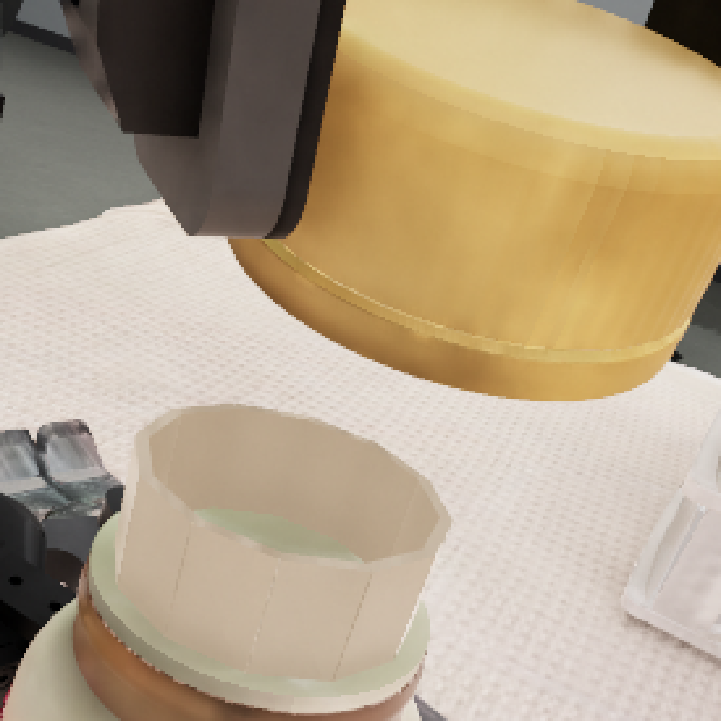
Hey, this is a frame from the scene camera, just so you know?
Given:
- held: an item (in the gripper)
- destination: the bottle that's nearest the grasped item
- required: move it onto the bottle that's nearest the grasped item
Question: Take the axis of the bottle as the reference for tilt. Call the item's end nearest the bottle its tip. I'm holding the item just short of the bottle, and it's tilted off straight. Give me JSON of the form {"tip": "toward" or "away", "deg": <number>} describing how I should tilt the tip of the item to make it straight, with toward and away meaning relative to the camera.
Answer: {"tip": "toward", "deg": 11}
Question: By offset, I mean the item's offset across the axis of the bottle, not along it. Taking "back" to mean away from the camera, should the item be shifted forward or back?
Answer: back
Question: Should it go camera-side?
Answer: No.
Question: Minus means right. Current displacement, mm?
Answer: -7.6 mm
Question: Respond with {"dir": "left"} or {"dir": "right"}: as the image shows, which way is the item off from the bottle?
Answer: {"dir": "right"}
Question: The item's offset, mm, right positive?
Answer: 7.6 mm
